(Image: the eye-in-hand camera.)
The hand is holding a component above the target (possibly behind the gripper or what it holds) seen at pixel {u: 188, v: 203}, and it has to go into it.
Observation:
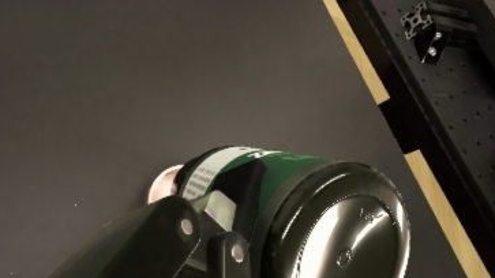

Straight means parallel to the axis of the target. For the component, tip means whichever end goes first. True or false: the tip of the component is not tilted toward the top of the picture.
False

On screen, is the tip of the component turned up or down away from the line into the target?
up

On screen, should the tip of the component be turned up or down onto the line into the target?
down

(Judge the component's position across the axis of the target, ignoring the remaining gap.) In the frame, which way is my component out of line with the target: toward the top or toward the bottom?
top

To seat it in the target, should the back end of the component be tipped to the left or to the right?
left

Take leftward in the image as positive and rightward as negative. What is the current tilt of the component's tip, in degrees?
6°

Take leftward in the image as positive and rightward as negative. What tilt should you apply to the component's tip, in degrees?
-6°

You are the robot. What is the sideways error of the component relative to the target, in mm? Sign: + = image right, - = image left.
+7 mm
